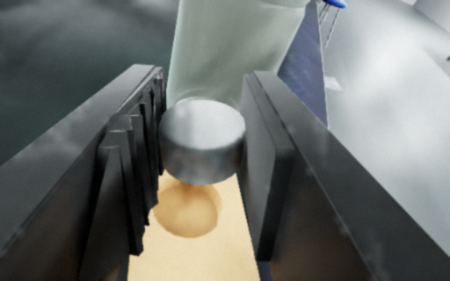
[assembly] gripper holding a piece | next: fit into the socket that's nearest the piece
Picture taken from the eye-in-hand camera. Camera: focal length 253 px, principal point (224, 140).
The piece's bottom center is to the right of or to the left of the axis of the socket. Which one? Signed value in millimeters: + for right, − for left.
-0.9

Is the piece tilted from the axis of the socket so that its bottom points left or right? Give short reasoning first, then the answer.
Bottom at (202, 157)
10 mm back along its center line: (202, 131)
If it were straight, that would be at (209, 134)
The difference has a component of 7.8 px left
At about 3.47 px/mm, that's 7.8 / 3.47 = 2.2 mm
Its tail end leans asin(2.2 / 10) = 13° that way, so its bottom points right
So: Right

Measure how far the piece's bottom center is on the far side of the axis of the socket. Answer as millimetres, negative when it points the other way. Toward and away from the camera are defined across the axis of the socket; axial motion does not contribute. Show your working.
Bottom at (202, 157), socket at (188, 203)
Gap along the axis ≈ 34.3 mm
Pushed straight in, it lands at (183, 211)
Its miss has a component of 10.0 px to the near side
Scale that way ≈ 2.17 px/mm
Offset = 10.0 / 2.17 = 4.6 mm
So: -4.6

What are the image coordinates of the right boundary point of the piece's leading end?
(241, 163)

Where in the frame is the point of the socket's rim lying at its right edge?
(222, 214)

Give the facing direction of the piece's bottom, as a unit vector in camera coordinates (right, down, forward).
[-0.07, 0.78, 0.62]
